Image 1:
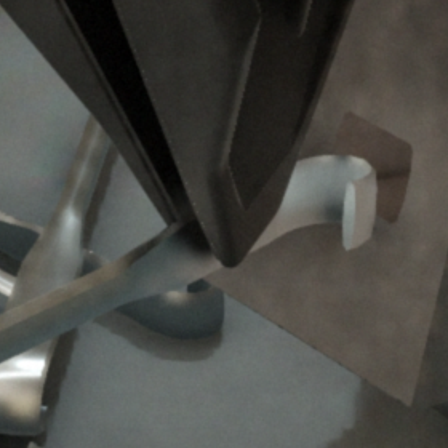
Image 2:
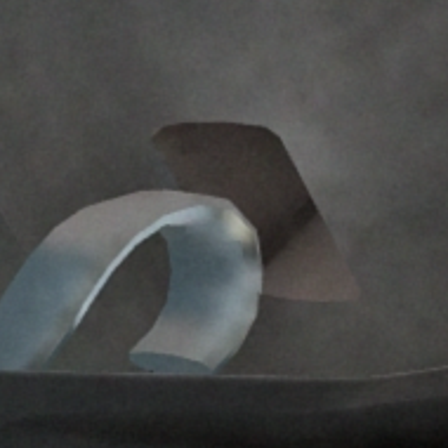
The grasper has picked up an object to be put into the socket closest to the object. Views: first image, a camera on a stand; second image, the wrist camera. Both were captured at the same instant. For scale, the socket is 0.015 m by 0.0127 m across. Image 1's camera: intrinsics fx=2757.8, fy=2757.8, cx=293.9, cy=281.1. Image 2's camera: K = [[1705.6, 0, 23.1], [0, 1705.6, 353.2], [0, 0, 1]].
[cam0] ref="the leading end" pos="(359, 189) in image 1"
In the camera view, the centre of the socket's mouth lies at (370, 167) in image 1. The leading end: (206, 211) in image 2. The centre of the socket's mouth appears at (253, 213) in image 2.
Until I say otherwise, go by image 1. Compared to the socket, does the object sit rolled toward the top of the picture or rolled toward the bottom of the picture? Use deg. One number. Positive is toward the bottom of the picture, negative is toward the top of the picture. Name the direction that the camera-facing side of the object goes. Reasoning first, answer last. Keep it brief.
Across its leading end, its midline runs from (357, 223) to (361, 155)
Matched to the socket, that would run from (353, 222) to (365, 157)
So it's rolled about 7° toward the top of the picture
Final answer: -7

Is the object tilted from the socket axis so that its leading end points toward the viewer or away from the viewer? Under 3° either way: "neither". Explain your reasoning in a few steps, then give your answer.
Leading end at (359, 189)
50 mm back along its center line: (150, 291)
If it were straight, that would be at (102, 243)
The difference has a component of 31.0 px toward the viewer
At about 4.92 px/mm, that's 31.0 / 4.92 = 6.3 mm
Its rear end leans asin(6.3 / 50) = 7° that way, so its leading end points away from the viewer
Final answer: away

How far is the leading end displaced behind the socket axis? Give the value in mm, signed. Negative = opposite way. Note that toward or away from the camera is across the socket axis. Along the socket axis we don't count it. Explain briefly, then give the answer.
Image 1: leading end at (359, 189), socket at (370, 167)
Image 2: leading end at (206, 211), socket at (253, 213)
Let g be the gap along the axis, d the offset away from image 1's camera, and s the offset downward in image 1
s ≈ 2.9 mm
In image 1 it looks 2.2 mm out along the axis: 0.69 g + 0.72 d = 2.2
In image 2 it looks -2.4 mm across the axis (right is positive): -1.0 d + 0.02 s = -2.4
Solving: g = 0.6 mm, d = 2.5 mm
Final answer: 2.5

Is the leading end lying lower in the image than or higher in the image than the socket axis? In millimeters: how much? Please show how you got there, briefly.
Leading end at (359, 189), socket at (370, 167)
Gap along the axis ≈ 0.6 mm
Pushed straight in, it lands at (362, 189)
Its miss has a component of 20.2 px toward the bottom of the picture
Scale that way ≈ 6.86 px/mm
Offset = 20.2 / 6.86 = 2.9 mm
Final answer: lower, 2.9 mm

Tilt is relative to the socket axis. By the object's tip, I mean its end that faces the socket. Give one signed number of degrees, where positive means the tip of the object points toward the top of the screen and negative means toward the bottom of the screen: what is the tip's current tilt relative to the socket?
9
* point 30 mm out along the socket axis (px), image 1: (222, 196)
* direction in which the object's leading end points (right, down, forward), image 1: [0.57, -0.29, 0.77]
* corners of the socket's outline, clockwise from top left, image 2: (142, 123), (271, 120), (368, 306), (238, 293)
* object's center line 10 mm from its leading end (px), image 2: (122, 323)
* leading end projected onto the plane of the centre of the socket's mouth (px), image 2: (212, 205)
